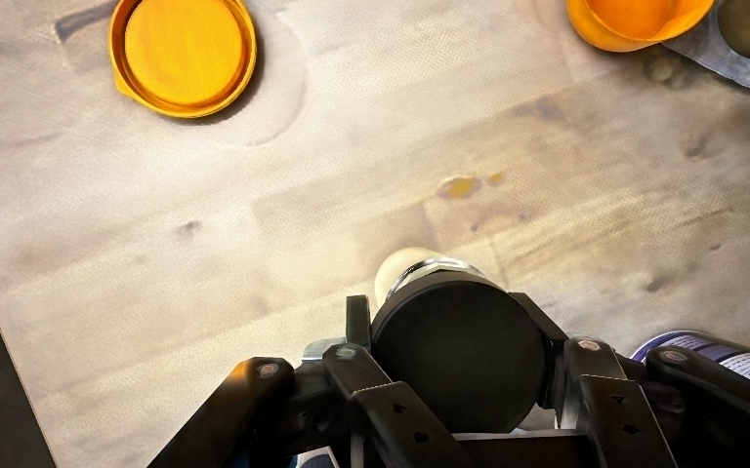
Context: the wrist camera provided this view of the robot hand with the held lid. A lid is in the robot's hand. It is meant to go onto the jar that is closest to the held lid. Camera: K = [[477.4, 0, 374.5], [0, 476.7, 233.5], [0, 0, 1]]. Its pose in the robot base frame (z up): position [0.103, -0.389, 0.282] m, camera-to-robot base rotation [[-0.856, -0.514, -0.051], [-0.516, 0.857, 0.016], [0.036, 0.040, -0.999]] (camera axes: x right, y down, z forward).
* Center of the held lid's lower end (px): [448, 352]
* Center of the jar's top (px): [447, 322]
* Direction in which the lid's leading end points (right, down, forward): [-0.05, -0.13, 0.99]
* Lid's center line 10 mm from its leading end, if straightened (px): [455, 362]
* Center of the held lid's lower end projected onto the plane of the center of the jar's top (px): [429, 324]

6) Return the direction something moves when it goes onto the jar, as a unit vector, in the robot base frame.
[0.00, 0.00, -1.00]

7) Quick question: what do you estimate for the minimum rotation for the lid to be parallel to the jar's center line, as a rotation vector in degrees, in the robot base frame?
[4, 4, 0]

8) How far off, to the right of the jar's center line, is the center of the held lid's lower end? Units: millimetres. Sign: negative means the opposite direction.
-6.7

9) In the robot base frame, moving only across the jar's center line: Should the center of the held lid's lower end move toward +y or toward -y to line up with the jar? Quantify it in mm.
3.9 mm -y

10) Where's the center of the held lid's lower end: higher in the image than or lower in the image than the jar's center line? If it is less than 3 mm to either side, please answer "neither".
neither

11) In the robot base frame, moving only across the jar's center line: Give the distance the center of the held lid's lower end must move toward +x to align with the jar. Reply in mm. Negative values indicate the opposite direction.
-5.5

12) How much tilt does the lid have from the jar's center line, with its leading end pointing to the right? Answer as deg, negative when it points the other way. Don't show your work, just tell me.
-1.1

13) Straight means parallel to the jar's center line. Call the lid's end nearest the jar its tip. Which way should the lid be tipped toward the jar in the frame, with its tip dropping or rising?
dropping

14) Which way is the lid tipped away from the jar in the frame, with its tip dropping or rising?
rising
